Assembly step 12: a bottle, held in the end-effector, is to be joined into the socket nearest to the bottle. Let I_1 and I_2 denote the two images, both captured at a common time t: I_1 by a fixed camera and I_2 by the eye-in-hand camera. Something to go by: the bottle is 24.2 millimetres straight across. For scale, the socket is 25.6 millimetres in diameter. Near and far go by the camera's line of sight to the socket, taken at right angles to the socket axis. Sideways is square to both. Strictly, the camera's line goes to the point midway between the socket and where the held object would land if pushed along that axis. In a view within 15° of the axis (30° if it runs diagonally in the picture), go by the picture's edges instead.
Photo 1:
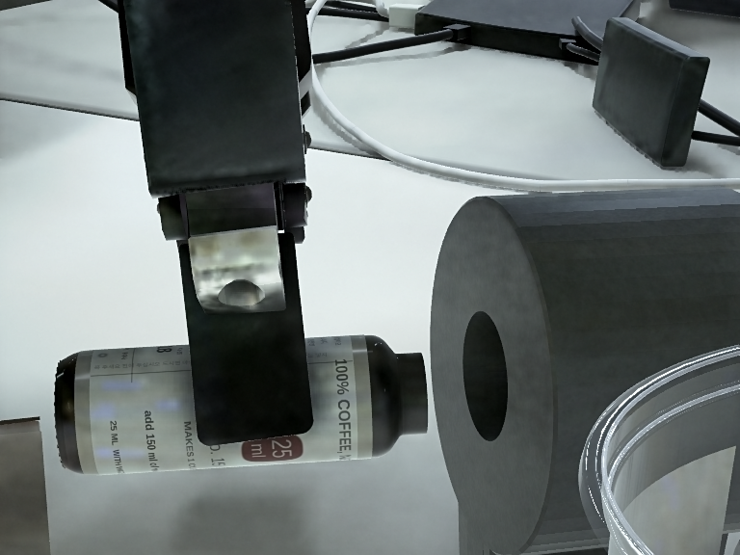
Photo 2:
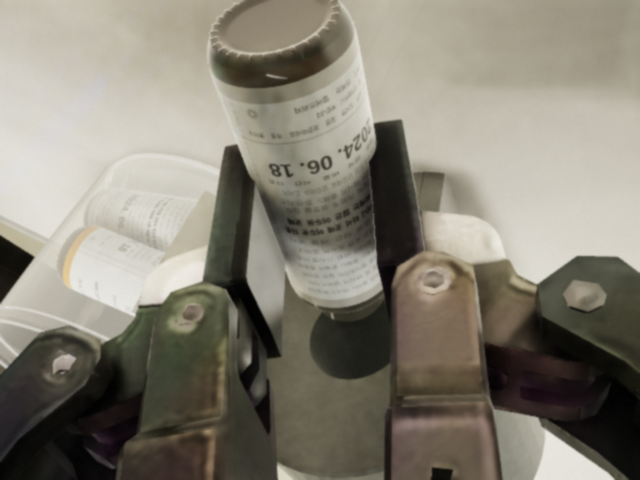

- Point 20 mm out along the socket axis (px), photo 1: (386, 383)
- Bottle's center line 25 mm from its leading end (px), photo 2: (329, 219)
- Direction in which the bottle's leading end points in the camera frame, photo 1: [1.00, -0.05, 0.06]
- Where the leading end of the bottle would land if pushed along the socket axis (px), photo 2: (368, 321)
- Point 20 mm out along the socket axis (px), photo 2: (326, 283)

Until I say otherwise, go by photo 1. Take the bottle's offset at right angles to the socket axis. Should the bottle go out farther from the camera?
No

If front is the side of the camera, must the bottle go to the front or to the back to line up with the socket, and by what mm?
To the front, 2.8 mm.
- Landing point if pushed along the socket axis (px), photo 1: (480, 388)
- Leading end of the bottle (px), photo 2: (350, 292)
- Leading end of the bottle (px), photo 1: (423, 393)
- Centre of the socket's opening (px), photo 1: (484, 376)
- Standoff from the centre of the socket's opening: 11.9 mm
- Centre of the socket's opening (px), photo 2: (358, 331)

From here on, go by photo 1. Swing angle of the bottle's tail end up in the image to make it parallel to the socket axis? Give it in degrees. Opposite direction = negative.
-1

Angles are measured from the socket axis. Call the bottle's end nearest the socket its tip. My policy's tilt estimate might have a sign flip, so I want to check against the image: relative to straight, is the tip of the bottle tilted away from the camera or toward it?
The tip is tilted toward the camera.
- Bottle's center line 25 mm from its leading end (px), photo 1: (295, 400)

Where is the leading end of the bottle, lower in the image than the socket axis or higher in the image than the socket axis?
Lower

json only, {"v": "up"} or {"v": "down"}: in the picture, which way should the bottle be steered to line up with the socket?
{"v": "up"}

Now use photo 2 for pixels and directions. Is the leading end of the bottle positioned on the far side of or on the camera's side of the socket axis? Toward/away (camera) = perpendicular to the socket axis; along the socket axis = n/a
Far side
